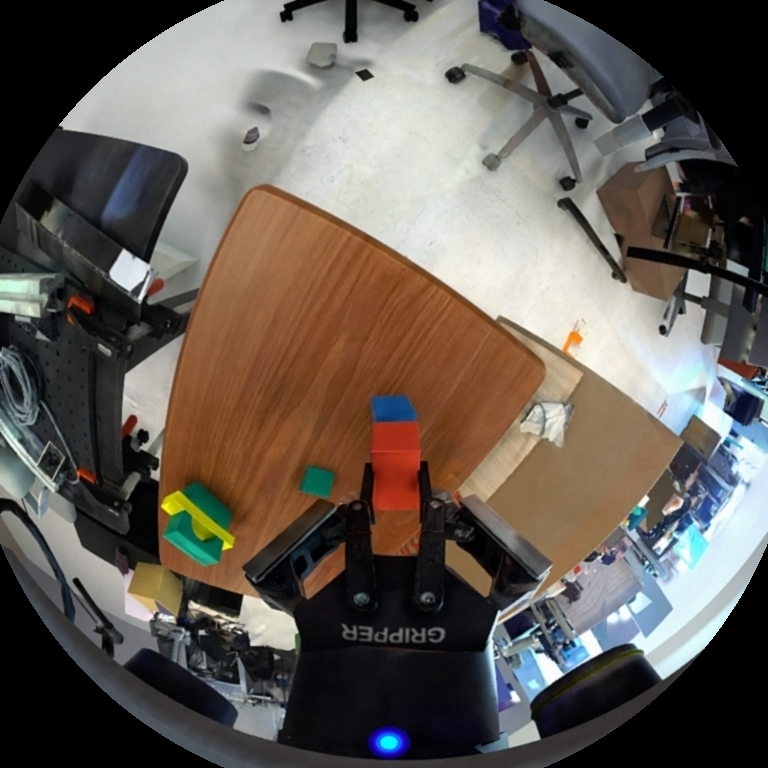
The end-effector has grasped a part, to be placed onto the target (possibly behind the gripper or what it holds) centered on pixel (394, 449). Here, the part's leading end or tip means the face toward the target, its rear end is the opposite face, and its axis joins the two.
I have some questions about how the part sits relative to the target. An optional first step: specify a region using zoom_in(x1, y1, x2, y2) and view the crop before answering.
zoom_in(330, 370, 480, 520)
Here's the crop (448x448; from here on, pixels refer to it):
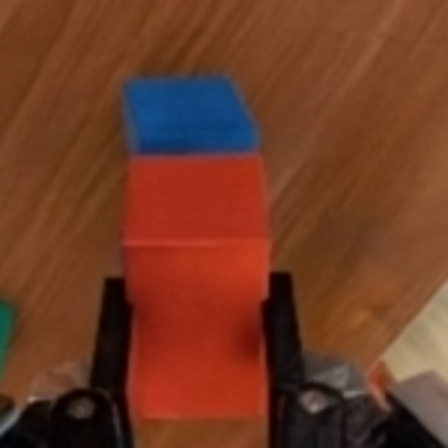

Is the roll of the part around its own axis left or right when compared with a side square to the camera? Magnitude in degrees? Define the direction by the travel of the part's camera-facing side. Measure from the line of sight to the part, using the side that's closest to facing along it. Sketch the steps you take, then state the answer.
Across its leading end, its midline runs from (137,250) to (258,248)
Square to the camera, that would run from (137,249) to (258,249)
So it's rolled about 1° left
Answer: 1° left

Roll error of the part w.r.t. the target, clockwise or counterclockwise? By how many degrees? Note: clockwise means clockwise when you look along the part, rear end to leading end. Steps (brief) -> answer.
Across its leading end, its midline runs from (137,250) to (258,248)
Matched to the target, that would run from (137,246) to (258,252)
So it's rolled about 6° counterclockwise
Answer: 6° counterclockwise

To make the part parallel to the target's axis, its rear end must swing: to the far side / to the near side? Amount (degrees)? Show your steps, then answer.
Leading end at (198,249)
20 mm back along its center line: (198,310)
If it were straight, that would be at (217,304)
The difference has a component of 1.2 px to the far side
At about 3.09 px/mm, that's 1.2 / 3.09 = 0.4 mm
Its rear end leans asin(0.4 / 20) = 1° that way, so its leading end points to the near side
Answer: 1° to the near side

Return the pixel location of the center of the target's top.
(193,236)

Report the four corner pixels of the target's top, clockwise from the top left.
(139,138), (260,130), (237,317), (133,327)

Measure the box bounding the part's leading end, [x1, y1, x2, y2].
[128, 150, 261, 330]

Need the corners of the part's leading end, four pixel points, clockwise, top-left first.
(128,153), (261,150), (256,328), (145,330)

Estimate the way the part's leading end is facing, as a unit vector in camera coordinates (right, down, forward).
[0.03, -0.50, 0.86]

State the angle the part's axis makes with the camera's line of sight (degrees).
44

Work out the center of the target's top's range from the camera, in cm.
21.6 cm

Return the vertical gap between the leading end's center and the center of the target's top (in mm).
7.4

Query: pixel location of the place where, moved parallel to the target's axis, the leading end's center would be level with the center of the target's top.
(192,231)
